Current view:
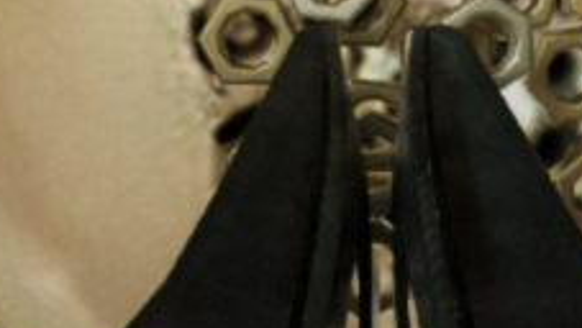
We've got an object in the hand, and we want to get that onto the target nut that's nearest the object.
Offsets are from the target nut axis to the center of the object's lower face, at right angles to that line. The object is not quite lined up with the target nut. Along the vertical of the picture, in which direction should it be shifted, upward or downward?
Upward
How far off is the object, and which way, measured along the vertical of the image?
2.6 mm toward the bottom
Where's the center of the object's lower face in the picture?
x=373, y=160
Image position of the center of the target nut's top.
x=374, y=127
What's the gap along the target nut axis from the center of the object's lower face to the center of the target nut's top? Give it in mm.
Unclear from nearly end-on: about 0 to 9 mm. A look from the side would settle it.
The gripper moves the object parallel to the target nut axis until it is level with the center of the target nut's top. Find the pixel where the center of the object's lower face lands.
x=372, y=157
